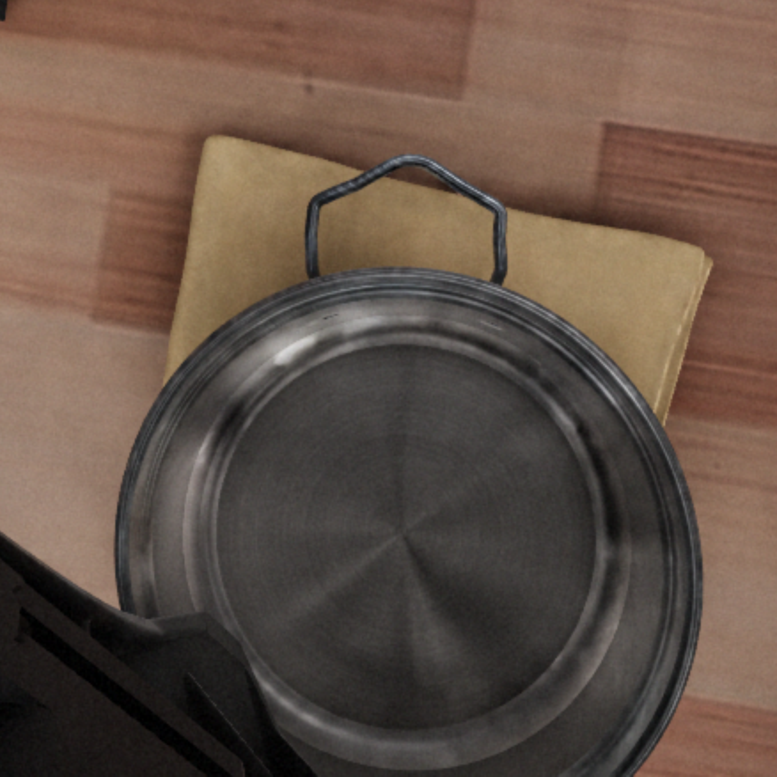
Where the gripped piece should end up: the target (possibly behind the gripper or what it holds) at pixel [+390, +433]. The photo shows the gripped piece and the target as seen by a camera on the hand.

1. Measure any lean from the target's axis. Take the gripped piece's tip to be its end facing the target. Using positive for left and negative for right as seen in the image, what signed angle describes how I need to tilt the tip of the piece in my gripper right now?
3°
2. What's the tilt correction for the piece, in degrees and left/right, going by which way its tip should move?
3° left
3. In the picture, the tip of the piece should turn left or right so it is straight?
left
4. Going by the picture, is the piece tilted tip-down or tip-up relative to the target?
tip-down
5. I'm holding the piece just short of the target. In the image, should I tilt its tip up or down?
Up
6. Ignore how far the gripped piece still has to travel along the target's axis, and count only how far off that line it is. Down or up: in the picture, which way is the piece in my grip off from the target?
down
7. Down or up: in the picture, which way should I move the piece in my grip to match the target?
up
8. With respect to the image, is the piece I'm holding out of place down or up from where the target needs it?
down
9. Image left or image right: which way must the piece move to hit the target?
Image left
